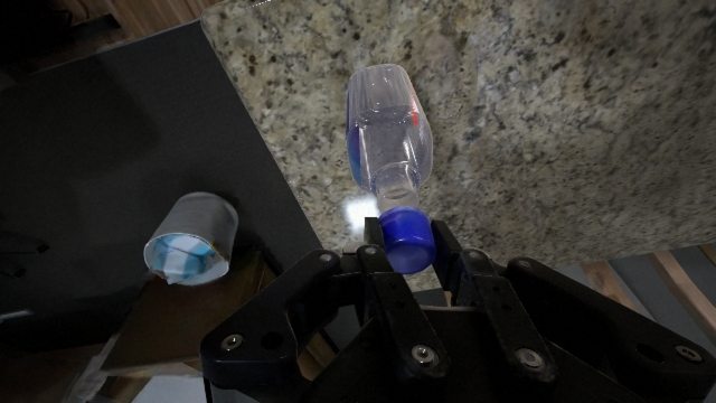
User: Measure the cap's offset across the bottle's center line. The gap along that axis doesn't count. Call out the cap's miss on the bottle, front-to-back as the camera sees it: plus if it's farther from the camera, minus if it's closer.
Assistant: +2.4 mm
